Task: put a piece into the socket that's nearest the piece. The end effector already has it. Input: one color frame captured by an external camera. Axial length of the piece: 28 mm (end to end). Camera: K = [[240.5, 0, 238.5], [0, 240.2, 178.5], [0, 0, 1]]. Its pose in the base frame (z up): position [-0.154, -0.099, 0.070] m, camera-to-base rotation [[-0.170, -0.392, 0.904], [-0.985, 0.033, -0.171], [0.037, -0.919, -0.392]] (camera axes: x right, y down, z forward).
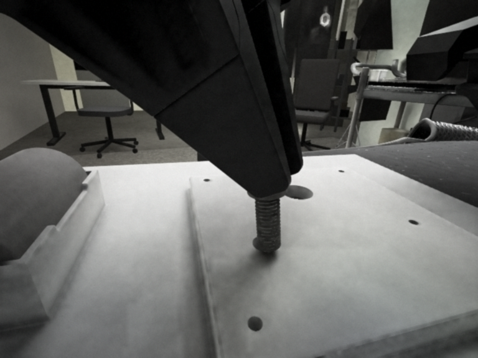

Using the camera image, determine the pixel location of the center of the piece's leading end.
x=269, y=245
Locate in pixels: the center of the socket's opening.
x=264, y=243
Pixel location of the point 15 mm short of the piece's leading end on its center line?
x=267, y=207
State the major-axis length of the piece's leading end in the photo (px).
24 px
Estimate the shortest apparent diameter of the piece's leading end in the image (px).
14 px
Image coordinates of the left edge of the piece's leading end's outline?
x=257, y=245
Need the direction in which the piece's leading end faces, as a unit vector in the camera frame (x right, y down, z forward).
[0.08, 0.94, 0.34]
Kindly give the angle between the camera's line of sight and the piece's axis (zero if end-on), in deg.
54°
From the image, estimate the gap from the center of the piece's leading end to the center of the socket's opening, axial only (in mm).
2.0 mm
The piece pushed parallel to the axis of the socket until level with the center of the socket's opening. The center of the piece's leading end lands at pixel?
x=268, y=250
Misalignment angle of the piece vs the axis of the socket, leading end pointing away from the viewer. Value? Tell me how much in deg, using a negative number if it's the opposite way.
-2
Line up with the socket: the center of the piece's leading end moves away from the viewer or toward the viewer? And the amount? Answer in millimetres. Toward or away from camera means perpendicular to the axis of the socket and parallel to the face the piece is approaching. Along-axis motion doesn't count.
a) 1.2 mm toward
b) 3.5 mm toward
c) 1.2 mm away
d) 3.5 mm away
d
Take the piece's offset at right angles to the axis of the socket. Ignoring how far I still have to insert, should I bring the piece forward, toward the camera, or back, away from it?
I should bring it back.
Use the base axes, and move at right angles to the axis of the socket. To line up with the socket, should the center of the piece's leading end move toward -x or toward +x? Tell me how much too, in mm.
+x, 3.9 mm
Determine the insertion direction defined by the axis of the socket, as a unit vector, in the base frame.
[0.00, 0.00, -1.00]
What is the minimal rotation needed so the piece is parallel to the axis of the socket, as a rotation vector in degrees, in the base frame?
[6, -4, 0]
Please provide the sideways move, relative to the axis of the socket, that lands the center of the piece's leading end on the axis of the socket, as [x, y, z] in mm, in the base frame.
[3.9, 0.4, 0.0]
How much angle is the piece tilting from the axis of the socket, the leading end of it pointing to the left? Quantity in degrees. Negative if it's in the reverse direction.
-7
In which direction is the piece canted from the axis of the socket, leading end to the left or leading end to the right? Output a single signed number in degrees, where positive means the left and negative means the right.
-7
